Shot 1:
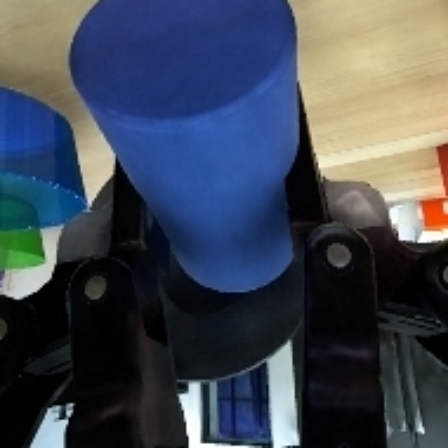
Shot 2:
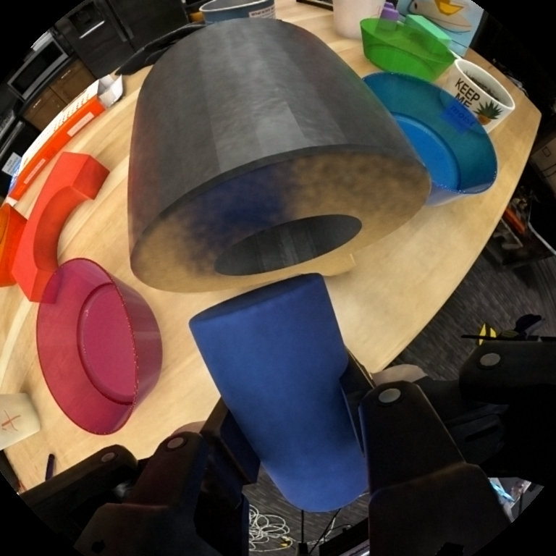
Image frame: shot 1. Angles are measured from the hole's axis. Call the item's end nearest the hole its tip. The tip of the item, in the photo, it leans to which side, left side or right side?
right
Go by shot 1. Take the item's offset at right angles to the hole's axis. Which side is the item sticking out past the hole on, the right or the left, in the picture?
right
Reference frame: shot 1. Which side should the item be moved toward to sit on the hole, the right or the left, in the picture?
left
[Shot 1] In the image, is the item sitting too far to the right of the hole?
Yes
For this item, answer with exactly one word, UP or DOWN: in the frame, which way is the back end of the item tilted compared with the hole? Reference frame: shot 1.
UP
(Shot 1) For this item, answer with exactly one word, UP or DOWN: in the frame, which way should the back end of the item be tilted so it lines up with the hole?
DOWN
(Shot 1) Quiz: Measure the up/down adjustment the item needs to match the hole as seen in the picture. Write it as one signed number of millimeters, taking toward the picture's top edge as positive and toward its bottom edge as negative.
-3.8 mm
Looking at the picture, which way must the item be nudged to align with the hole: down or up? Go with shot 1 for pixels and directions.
Down
